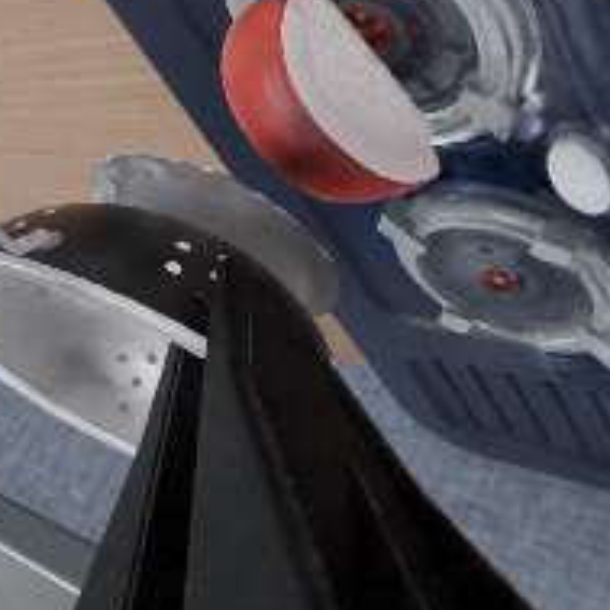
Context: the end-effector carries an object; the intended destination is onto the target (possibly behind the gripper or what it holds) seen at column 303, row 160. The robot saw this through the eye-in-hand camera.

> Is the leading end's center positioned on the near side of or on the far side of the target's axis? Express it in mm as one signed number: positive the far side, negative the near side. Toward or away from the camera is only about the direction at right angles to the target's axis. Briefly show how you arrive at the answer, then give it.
Leading end at [212, 240], target at [303, 160]
Gap along the axis ≈ 25.4 mm
Pushed straight on, it lands at [265, 156]
Its miss has a component of 16.6 px to the far side
Scale that way ≈ 2.21 px/mm
Offset = 16.6 / 2.21 = 7.5 mm
So: 7.5
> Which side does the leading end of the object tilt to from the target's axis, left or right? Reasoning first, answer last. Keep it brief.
Leading end at [212, 240]
30 mm back along its center line: [148, 362]
If it were straight, that would be at [138, 357]
The difference has a component of 11.3 px right
At about 4.98 px/mm, that's 11.3 / 4.98 = 2.3 mm
Its rear end leans asin(2.3 / 30) = 4° that way, so its leading end points left
So: Left
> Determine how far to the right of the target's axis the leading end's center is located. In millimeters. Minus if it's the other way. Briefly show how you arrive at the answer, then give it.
Leading end at [212, 240], target at [303, 160]
Gap along the axis ≈ 25.4 mm
Pushed straight on, it lands at [265, 156]
Its miss has a component of 34.9 px left
Scale that way ≈ 4.31 px/mm
Offset = 34.9 / 4.31 = 8.1 mm
So: -8.1
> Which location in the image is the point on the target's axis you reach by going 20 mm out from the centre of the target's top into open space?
[263, 228]
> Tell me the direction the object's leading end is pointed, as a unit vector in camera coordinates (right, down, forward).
[0.39, -0.74, 0.55]
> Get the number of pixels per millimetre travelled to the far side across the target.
2.3
